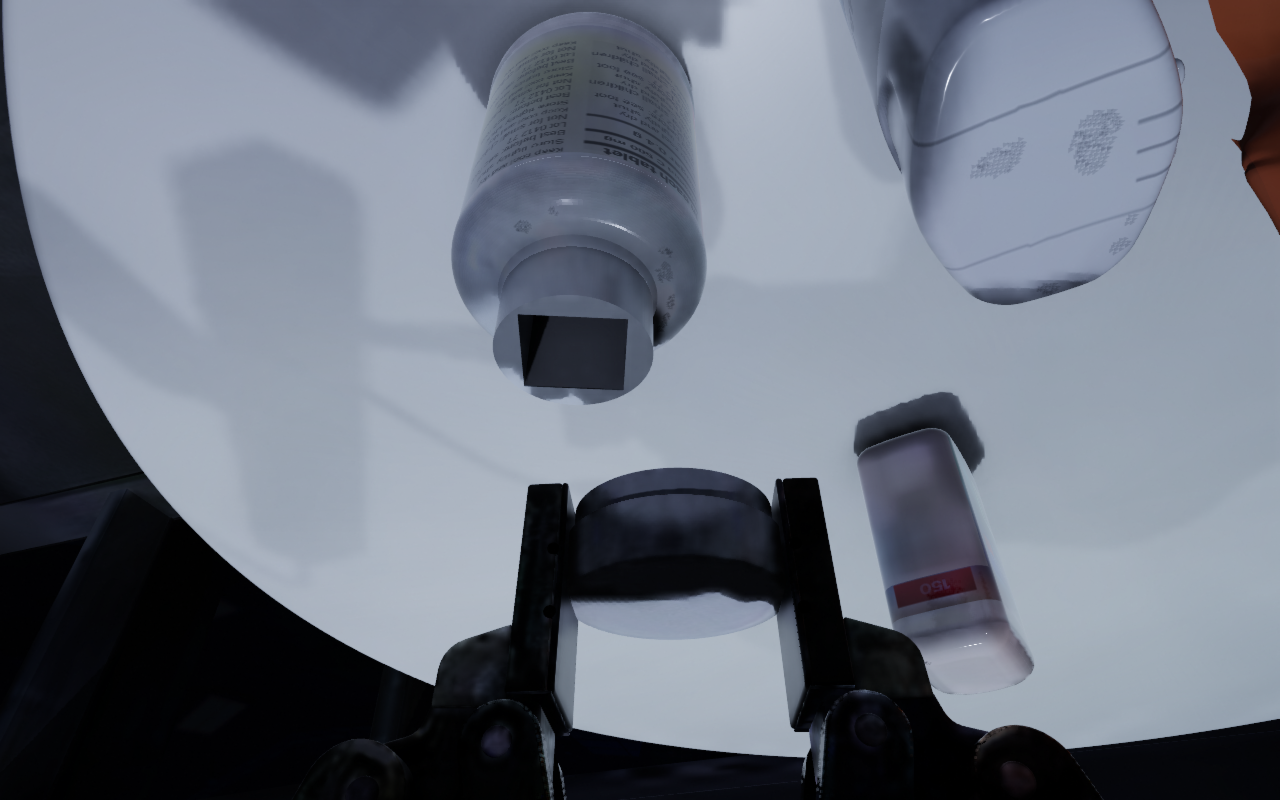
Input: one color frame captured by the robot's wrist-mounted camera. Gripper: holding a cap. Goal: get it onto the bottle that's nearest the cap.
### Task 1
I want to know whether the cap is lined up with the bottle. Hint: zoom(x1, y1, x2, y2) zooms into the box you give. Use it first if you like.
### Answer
zoom(300, 90, 930, 720)
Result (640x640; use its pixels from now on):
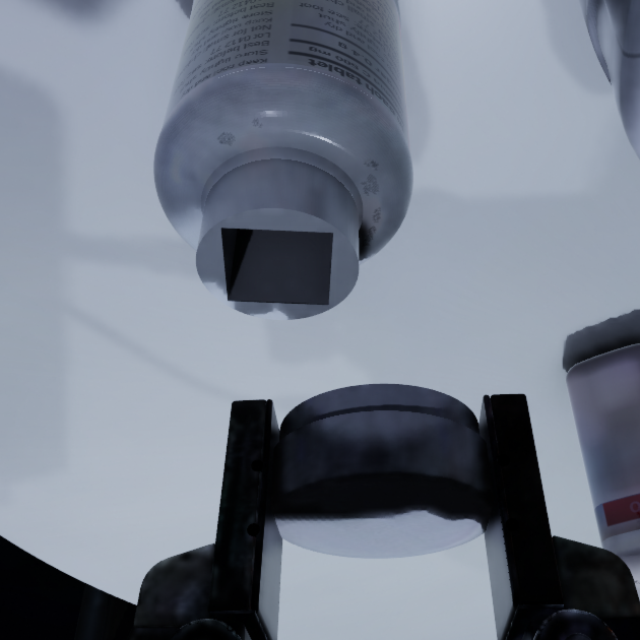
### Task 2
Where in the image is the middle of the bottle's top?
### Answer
(277, 268)
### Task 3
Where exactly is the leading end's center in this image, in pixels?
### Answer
(378, 434)
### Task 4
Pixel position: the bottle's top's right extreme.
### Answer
(359, 270)
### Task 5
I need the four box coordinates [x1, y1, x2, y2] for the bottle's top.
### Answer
[196, 207, 359, 320]
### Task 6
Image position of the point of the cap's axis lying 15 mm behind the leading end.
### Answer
(381, 512)
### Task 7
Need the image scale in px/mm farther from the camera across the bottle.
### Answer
3.5
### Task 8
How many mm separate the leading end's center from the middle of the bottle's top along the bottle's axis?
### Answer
30.5 mm
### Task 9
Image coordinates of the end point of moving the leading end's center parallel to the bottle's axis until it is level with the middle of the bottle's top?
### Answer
(375, 308)
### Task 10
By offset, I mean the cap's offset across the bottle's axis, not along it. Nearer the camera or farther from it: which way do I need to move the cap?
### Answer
Nearer the camera.
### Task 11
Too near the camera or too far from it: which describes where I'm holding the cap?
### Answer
Too far from it.
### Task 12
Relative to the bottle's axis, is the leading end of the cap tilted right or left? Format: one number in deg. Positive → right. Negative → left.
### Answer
-1
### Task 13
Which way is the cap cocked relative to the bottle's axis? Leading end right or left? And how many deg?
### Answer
Left, 1°
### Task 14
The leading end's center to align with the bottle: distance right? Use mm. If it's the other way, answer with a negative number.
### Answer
-20.0
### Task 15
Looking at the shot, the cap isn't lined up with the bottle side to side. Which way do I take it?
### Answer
Left
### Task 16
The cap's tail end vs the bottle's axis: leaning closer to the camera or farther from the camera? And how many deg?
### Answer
Farther, 3°
